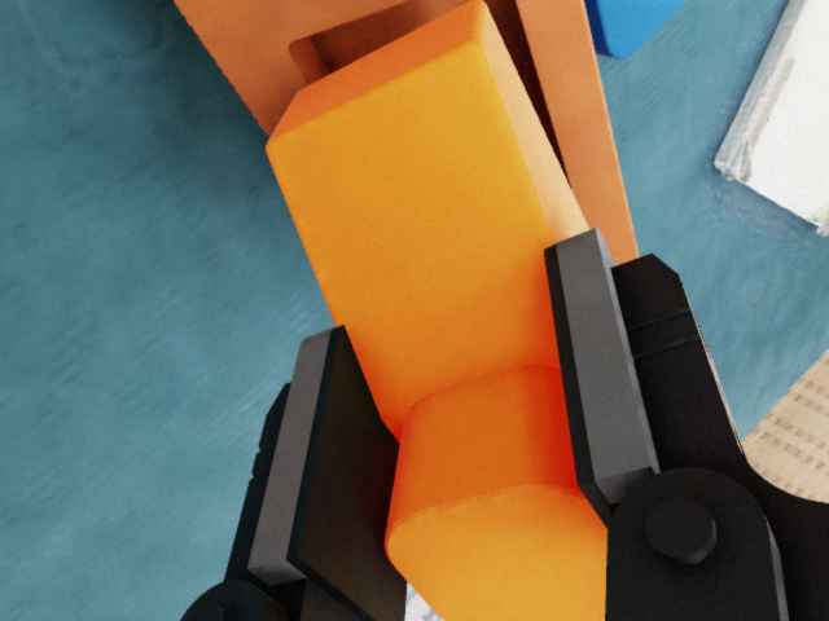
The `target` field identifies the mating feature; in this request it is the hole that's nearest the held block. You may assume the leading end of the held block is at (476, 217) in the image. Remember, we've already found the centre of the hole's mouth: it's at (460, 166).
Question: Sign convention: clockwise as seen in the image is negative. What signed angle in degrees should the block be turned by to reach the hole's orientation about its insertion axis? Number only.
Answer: -8.4
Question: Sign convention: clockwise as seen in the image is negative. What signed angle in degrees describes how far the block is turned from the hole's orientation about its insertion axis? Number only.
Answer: 8.4
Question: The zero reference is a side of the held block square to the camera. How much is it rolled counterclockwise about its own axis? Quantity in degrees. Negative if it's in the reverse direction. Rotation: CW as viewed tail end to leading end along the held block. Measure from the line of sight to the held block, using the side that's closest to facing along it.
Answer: 29.5
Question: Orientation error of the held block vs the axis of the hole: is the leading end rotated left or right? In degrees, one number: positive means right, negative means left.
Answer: 4.2
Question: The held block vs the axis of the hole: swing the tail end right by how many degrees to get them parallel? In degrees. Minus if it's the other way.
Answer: 4.2
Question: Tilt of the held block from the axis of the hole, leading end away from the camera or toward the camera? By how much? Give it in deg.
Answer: 16.6° away
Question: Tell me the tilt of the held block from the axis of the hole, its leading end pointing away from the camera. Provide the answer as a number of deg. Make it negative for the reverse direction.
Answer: 16.6
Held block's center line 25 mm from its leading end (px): (469, 307)
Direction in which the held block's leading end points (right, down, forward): [0.11, -0.61, 0.78]
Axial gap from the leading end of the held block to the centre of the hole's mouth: 12.7 mm
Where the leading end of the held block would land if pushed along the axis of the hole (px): (473, 164)
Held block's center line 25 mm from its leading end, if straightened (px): (483, 341)
